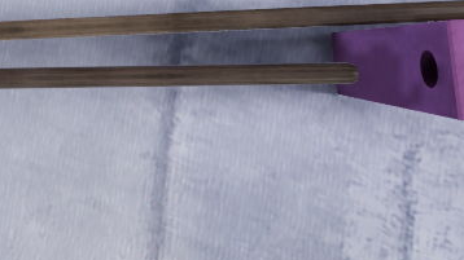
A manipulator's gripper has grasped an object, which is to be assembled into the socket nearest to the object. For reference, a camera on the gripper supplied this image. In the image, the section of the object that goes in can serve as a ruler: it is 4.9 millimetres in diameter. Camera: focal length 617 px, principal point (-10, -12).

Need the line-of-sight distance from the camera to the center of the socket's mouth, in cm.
15.2 cm

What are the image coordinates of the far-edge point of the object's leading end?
(354, 73)

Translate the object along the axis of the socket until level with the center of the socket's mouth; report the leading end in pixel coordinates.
(415, 71)

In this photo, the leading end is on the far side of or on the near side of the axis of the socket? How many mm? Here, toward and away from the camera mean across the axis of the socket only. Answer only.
6.4 mm to the far side

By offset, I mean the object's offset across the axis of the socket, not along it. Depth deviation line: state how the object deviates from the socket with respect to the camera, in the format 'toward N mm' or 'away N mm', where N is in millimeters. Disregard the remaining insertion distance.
away 6.4 mm

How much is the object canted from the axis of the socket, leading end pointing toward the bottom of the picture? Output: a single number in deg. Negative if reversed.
1

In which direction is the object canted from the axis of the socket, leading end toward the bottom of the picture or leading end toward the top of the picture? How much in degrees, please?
1° down

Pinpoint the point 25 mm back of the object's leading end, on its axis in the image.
(231, 74)

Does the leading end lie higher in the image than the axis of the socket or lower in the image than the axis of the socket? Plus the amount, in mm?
0.3 mm lower

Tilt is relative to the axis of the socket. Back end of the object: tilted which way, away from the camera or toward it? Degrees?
Away from the camera, 6°

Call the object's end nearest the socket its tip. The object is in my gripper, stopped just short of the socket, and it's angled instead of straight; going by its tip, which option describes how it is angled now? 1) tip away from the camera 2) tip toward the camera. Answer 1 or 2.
2

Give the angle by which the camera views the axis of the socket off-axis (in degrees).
69

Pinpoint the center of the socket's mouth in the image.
(428, 69)

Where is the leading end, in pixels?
(356, 72)
